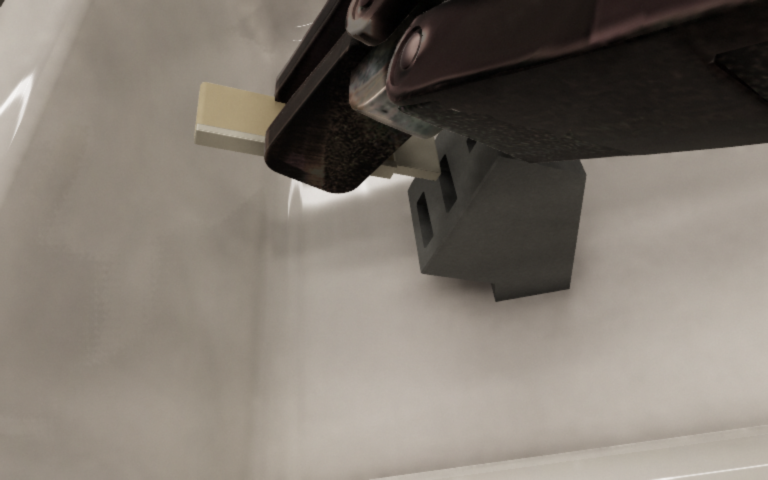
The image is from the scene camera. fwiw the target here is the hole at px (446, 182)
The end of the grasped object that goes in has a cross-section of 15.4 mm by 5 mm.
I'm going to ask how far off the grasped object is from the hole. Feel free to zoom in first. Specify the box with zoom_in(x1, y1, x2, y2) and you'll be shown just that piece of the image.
zoom_in(220, 0, 550, 330)
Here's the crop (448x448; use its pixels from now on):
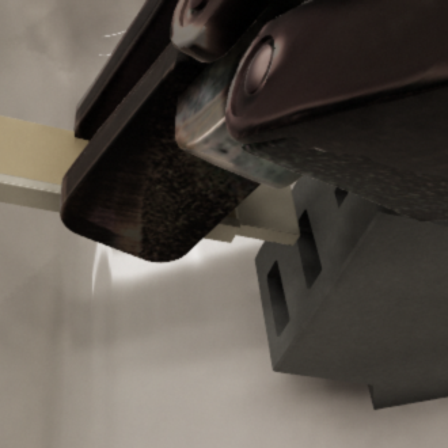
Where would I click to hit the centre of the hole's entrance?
[307, 247]
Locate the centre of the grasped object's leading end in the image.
[292, 215]
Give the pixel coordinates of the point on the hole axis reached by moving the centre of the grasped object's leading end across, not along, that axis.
[285, 243]
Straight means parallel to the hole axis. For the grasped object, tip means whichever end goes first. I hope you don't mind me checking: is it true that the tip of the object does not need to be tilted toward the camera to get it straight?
No
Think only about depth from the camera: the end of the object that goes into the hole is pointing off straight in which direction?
Away from the camera
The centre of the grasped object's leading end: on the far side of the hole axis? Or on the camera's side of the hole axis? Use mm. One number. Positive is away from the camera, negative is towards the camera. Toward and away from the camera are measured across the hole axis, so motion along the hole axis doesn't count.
-0.7
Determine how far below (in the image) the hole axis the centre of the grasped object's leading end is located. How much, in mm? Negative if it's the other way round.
-5.2
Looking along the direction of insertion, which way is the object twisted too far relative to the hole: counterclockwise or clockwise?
clockwise
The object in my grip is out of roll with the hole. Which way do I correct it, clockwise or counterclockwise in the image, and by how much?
Counterclockwise, by 4.3°.
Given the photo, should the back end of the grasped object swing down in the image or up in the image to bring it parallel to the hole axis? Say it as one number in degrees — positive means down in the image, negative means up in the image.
-0.6
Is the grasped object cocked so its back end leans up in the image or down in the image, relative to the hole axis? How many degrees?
Down, 0.6°
